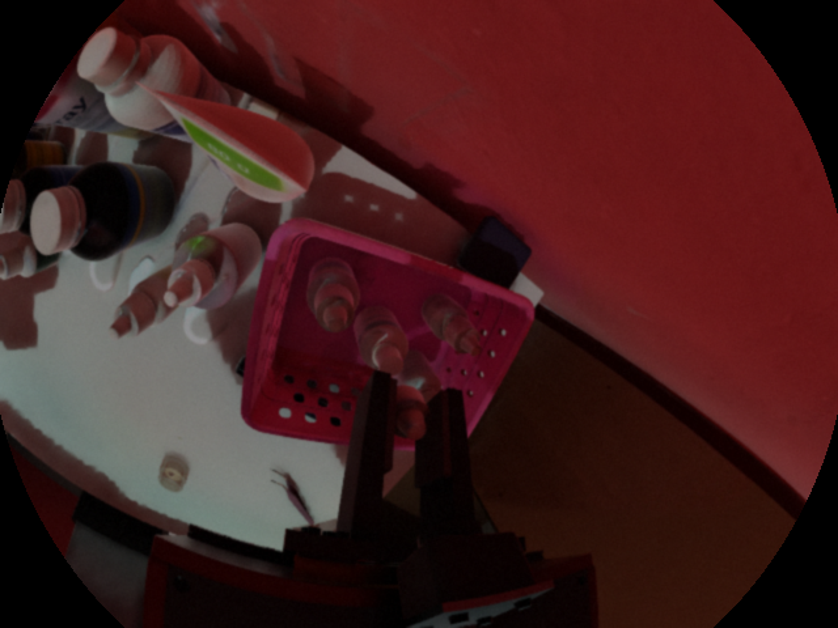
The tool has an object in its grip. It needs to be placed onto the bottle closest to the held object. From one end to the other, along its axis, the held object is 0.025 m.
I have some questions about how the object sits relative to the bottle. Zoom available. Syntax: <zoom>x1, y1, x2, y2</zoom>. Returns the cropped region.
<zoom>350, 360, 500, 510</zoom>
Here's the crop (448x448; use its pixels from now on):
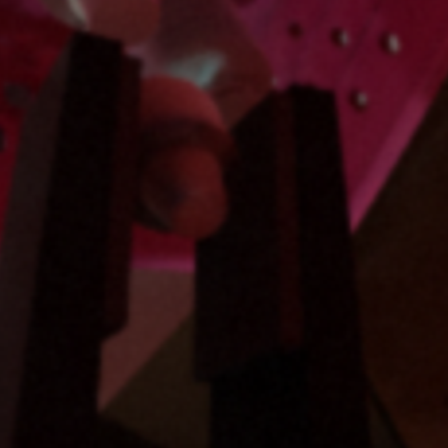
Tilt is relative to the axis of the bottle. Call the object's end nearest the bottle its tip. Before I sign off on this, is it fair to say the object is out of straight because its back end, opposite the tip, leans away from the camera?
No
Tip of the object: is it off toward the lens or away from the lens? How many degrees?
Away from the lens, 16°
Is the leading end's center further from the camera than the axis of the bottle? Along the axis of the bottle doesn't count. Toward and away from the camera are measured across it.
No
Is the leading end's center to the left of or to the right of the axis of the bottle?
Left
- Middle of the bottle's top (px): [125, 20]
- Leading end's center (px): [155, 134]
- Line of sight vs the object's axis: 27 deg
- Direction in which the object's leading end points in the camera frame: [-0.26, -0.12, 0.96]
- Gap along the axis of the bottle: 34.2 mm
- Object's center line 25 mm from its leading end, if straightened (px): [205, 254]
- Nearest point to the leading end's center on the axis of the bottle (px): [176, 139]
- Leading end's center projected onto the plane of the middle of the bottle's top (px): [108, 14]
